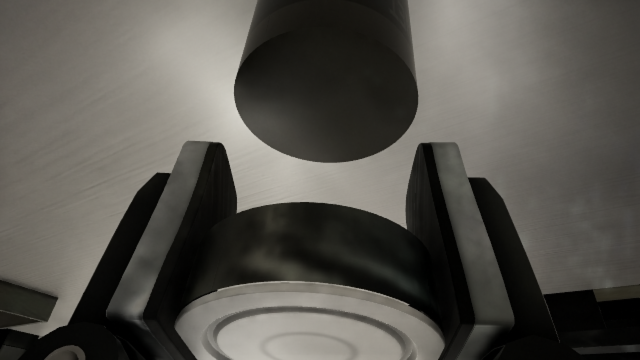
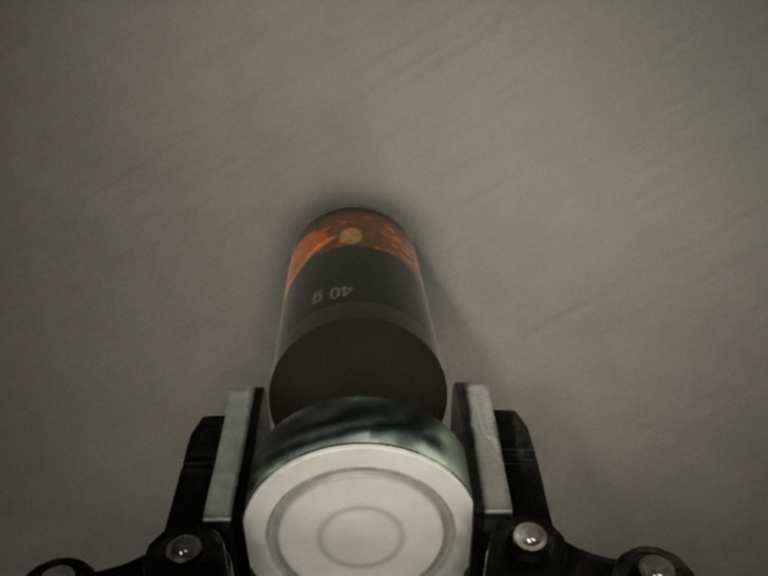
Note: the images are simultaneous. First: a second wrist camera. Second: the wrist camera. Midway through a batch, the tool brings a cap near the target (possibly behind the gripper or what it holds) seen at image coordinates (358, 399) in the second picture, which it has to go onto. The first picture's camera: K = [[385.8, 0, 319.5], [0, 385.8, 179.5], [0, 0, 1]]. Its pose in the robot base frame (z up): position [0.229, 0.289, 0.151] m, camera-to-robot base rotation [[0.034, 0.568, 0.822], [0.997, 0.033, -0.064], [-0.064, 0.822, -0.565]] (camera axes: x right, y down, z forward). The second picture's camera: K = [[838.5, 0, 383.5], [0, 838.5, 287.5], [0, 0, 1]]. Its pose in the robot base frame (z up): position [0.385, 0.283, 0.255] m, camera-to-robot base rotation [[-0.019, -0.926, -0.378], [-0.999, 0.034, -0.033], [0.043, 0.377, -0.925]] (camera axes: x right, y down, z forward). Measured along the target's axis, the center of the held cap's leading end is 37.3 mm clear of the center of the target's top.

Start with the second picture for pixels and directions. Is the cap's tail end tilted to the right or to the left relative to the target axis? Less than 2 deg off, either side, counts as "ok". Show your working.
Leading end at (360, 484)
10 mm back along its center line: (360, 525)
If it were straight, that would be at (361, 519)
The difference has a component of 0.6 px to the left
At about 5.83 px/mm, that's 0.6 / 5.83 = 0.1 mm
Its tail end leans asin(0.1 / 10) = 1° that way, so its leading end points to the right
Answer: ok

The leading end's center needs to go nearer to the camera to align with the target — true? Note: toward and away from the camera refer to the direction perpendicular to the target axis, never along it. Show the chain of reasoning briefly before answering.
The second picture: leading end at (360, 484), target at (358, 399)
The first picture: leading end at (314, 275), target at (325, 108)
Let g be the gap along the axis, d the offset away from the second picture's camera, and s the offset to the right in the second picture
s ≈ -0.2 mm
In the second picture it looks 15.4 mm out along the axis: 0.5 g + 0.87 d = 15.4
In the first picture it looks 28.8 mm out along the axis: 0.71 g - 0.71 d + 0.05 s = 28.8
Solving: g = 37.0 mm, d = -3.6 mm
Answer: No

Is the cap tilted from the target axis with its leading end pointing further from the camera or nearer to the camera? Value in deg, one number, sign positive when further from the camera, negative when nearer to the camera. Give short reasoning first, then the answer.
If it were straight, the cap would be seen about 35° from end-on
It's seen about 44° from end-on
Its tail end leans 44 - 35 = 9° further from the camera, so its leading end points nearer to the camera
Answer: -9

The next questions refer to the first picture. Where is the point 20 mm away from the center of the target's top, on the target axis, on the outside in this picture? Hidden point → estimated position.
(319, 182)

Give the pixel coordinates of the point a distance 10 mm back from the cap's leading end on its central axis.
(310, 333)

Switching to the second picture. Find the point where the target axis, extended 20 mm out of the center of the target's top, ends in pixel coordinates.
(360, 448)

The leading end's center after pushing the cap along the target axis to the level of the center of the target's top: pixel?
(357, 385)

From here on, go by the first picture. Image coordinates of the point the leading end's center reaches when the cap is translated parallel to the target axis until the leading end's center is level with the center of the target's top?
(326, 119)
